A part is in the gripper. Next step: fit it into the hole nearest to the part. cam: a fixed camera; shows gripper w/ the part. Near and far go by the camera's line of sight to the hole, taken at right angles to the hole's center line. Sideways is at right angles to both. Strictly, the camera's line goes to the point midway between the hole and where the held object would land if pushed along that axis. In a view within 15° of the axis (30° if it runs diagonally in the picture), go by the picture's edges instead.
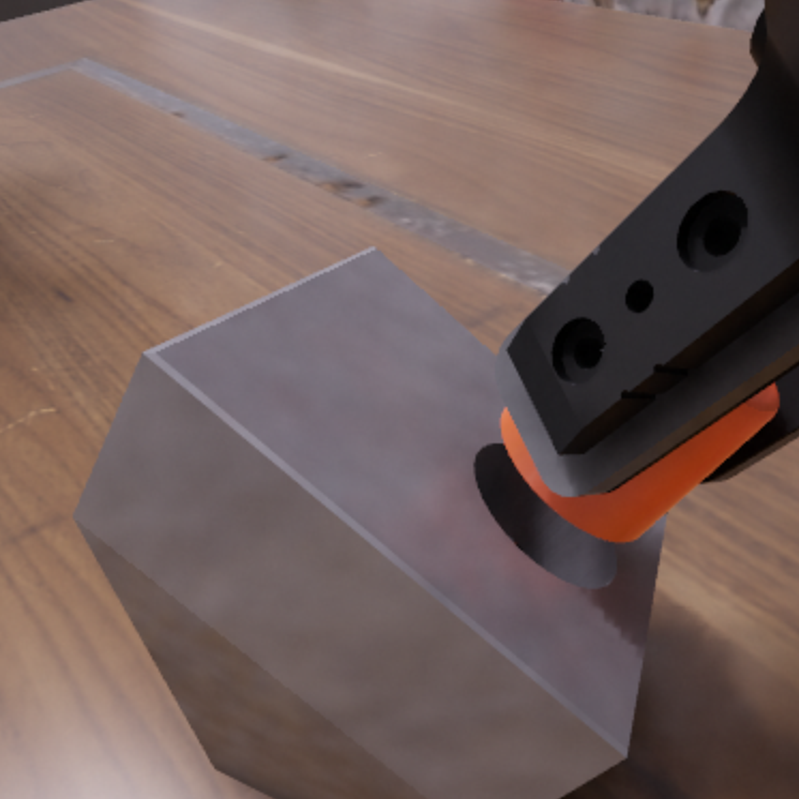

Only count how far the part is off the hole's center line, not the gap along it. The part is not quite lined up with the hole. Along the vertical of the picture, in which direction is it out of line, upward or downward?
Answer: Upward
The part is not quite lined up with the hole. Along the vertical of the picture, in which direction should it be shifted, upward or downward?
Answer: Downward
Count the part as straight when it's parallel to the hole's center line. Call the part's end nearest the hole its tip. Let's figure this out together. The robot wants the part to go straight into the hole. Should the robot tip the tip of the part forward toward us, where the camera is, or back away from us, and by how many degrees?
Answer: Forward toward us, 3.2 degrees.
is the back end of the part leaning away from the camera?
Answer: no
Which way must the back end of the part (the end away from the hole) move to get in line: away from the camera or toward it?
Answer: Away from the camera
